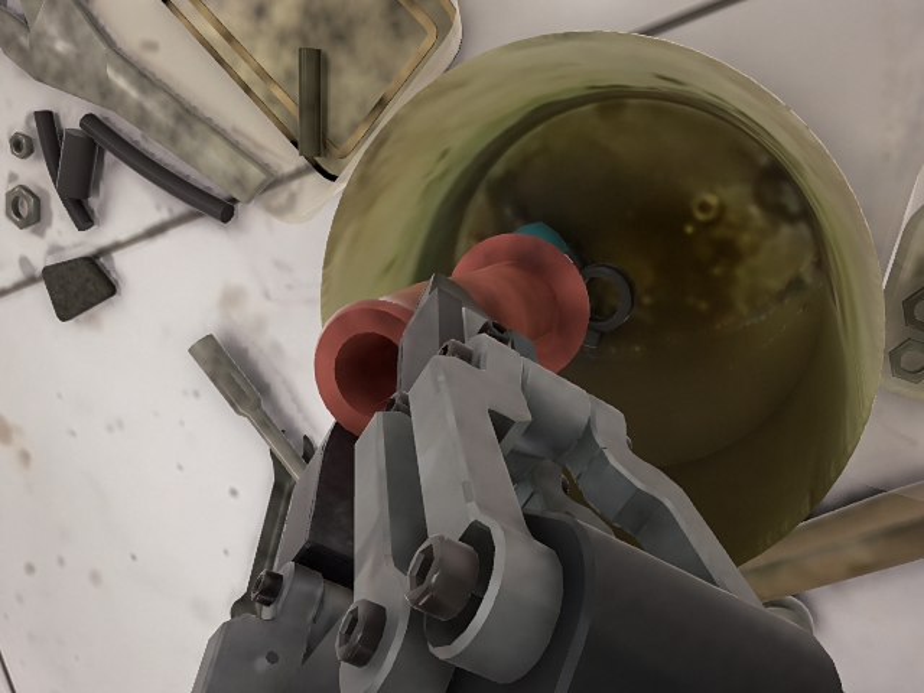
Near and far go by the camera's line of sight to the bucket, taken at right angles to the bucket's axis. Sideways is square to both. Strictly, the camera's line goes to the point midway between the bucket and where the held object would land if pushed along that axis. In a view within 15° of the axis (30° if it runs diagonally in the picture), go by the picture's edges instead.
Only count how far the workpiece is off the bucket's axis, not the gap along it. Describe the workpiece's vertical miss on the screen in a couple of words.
Too far up
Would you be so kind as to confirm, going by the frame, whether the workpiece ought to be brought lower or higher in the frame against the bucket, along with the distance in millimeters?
Lower, 13.1 mm
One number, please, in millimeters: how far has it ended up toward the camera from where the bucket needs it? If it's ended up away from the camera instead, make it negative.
-6.8 mm
